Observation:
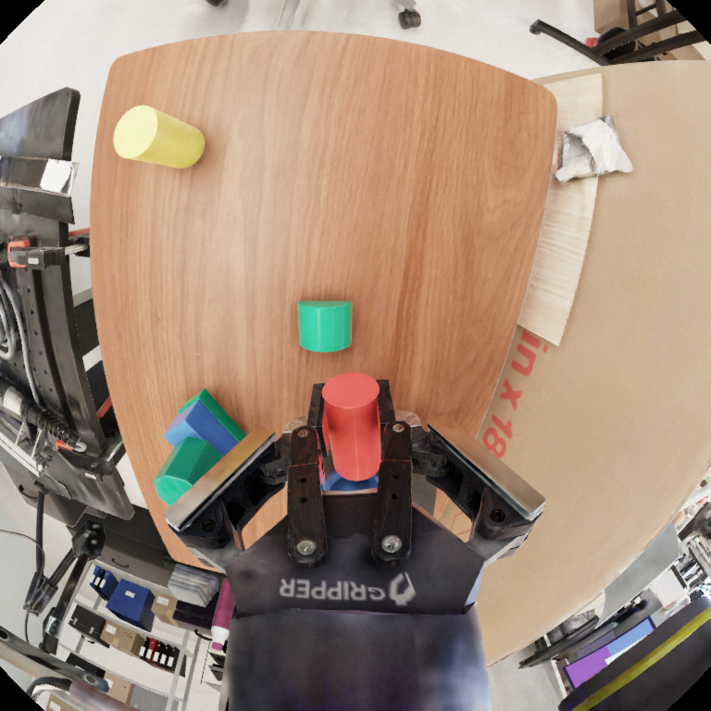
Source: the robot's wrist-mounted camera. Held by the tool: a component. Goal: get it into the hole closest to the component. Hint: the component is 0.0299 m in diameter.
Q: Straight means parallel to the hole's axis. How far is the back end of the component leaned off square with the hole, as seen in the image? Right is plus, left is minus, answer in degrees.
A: -6°

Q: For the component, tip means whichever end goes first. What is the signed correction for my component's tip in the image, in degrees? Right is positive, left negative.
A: -6°

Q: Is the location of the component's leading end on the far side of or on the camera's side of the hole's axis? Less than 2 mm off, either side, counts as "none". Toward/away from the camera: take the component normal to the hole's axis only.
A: far side

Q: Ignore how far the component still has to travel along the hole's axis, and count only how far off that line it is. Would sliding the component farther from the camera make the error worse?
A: Yes

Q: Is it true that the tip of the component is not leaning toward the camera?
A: No

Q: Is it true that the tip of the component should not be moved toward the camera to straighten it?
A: Yes
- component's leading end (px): [357, 462]
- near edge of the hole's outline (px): [351, 511]
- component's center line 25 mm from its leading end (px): [354, 436]
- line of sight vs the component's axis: 39°
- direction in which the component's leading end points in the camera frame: [0.06, 0.84, 0.54]
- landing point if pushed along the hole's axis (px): [357, 464]
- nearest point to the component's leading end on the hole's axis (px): [353, 487]
